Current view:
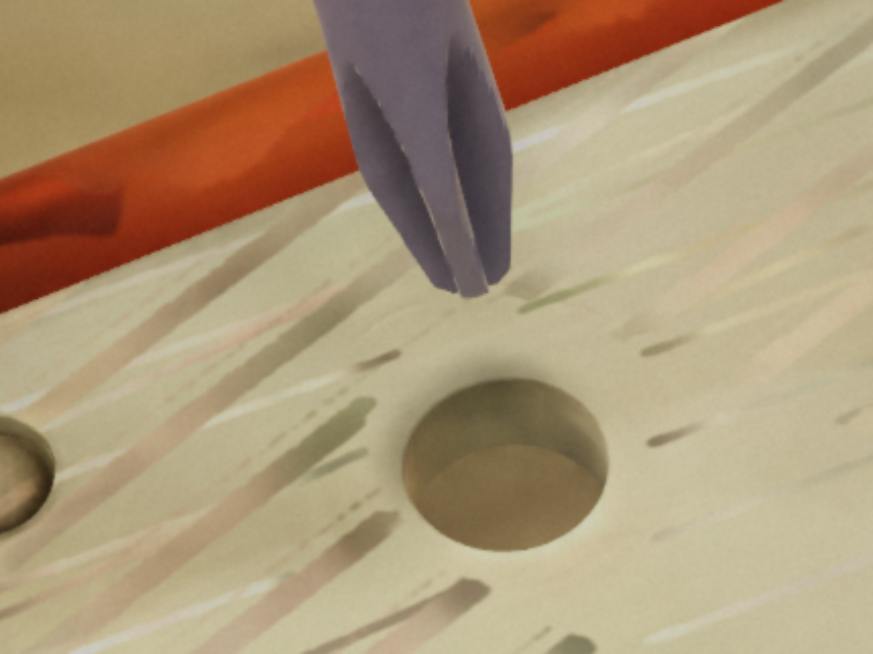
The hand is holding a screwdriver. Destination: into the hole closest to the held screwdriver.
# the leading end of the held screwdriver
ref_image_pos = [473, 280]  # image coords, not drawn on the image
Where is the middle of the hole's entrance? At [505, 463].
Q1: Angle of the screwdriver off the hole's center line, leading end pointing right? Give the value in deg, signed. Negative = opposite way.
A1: 8

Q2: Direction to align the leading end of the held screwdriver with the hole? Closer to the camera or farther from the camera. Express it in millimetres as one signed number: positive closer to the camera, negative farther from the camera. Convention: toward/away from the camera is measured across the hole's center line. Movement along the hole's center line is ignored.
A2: -2.5

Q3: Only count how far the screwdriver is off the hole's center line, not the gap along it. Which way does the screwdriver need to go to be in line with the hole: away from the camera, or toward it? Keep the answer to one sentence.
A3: It needs to go away from the camera.

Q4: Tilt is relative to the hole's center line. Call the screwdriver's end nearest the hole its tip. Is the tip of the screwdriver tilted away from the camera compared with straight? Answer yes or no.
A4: no

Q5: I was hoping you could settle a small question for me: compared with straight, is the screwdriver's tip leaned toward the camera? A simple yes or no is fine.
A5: Yes

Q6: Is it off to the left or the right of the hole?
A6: left

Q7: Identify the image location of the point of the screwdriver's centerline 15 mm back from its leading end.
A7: [423, 113]

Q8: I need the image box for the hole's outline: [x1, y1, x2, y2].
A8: [404, 378, 607, 549]

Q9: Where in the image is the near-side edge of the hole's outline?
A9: [515, 549]

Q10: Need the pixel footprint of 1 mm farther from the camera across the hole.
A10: 11.7

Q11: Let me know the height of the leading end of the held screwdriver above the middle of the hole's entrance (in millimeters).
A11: 27.2

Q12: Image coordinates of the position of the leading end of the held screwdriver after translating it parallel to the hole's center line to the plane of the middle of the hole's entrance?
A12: [498, 493]

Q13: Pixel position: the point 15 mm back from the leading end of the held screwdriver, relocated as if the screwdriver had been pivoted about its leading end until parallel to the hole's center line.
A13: [458, 148]

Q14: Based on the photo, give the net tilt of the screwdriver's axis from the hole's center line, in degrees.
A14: 16
